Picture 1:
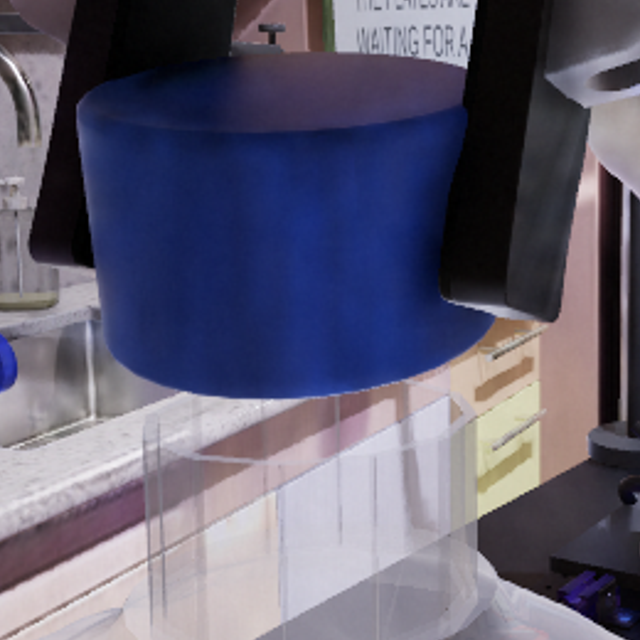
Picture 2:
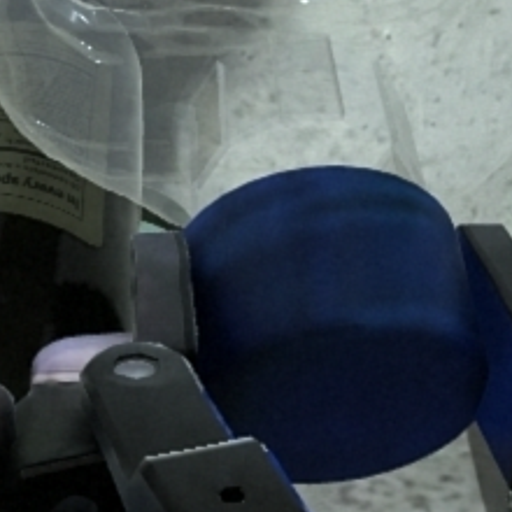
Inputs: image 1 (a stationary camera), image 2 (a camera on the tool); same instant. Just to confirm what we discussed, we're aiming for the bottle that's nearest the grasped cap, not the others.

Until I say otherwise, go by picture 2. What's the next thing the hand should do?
Swing the grasped cap's rear end 11.2° to the near side, pivoting on its leading end. Then slide it straight on.
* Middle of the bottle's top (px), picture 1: x=312, y=414
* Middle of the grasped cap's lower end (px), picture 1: x=308, y=320
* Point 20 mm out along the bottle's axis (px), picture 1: x=308, y=236
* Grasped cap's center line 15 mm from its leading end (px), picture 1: x=298, y=189
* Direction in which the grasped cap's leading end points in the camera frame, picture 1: [-0.01, 0.94, 0.33]
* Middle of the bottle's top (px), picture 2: x=307, y=210
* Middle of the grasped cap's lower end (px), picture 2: x=313, y=258
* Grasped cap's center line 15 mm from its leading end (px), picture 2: x=325, y=344
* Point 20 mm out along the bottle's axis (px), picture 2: x=319, y=301
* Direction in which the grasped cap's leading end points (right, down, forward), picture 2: [-0.02, -0.76, 0.65]
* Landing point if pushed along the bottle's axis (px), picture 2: x=306, y=211
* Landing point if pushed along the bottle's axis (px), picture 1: x=310, y=414

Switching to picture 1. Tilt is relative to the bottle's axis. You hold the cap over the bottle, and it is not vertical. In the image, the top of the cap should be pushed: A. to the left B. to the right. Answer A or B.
B
